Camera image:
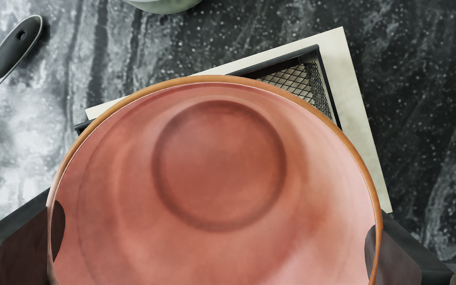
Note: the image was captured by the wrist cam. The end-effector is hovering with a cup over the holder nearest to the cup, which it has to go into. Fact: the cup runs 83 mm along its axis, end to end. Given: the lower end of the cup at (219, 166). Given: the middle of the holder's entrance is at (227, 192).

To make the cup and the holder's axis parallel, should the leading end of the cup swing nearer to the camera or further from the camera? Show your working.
If it were straight, the cup would be seen about 15° from end-on
It's seen about 12° from end-on
Its rear end leans 15 - 12 = 3° nearer to the camera, so its leading end points further from the camera
=> Nearer
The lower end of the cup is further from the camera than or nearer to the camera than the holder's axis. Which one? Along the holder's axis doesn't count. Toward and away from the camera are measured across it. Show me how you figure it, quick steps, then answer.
Leading end at (219, 166), holder at (227, 192)
Gap along the axis ≈ 4.1 mm
Pushed straight in, it lands at (220, 164)
Its miss has a component of 24.6 px nearer to the camera
Scale that way ≈ 2.19 px/mm
Offset = 24.6 / 2.19 = 11.2 mm
=> Nearer
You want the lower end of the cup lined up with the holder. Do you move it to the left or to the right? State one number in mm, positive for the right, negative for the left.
6.5
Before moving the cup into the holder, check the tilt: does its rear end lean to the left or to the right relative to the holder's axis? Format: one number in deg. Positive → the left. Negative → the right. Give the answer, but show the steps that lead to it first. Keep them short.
Leading end at (219, 166)
50 mm back along its center line: (216, 202)
If it were straight, that would be at (204, 206)
The difference has a component of 10.3 px to the right
At about 3.32 px/mm, that's 10.3 / 3.32 = 3.1 mm
Its rear end leans asin(3.1 / 50) = 4° that way, so its leading end points to the left
=> -4
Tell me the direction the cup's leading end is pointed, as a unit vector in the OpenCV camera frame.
[0.00, -0.15, 0.99]
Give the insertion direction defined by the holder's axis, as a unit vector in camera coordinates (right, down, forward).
[0.07, -0.18, 0.98]
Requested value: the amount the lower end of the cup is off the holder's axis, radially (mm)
13.0 mm
